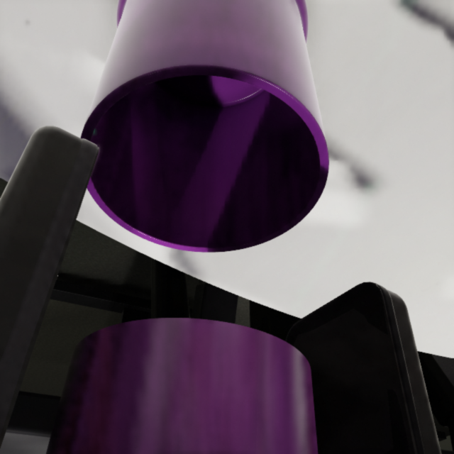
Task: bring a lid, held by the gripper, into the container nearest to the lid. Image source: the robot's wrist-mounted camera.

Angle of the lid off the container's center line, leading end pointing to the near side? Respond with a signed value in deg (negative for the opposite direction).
1
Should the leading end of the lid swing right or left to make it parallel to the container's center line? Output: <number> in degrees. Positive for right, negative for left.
-1
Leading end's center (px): (192, 374)
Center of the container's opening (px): (204, 178)
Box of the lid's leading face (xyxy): [71, 318, 310, 412]
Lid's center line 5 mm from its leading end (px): (188, 416)
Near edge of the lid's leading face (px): (195, 318)
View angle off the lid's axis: 69°
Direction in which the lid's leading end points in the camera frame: [0.03, -0.77, 0.63]
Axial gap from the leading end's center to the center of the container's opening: 35 mm
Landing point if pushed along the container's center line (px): (203, 178)
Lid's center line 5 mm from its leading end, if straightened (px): (189, 416)
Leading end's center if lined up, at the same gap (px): (193, 374)
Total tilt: 2°
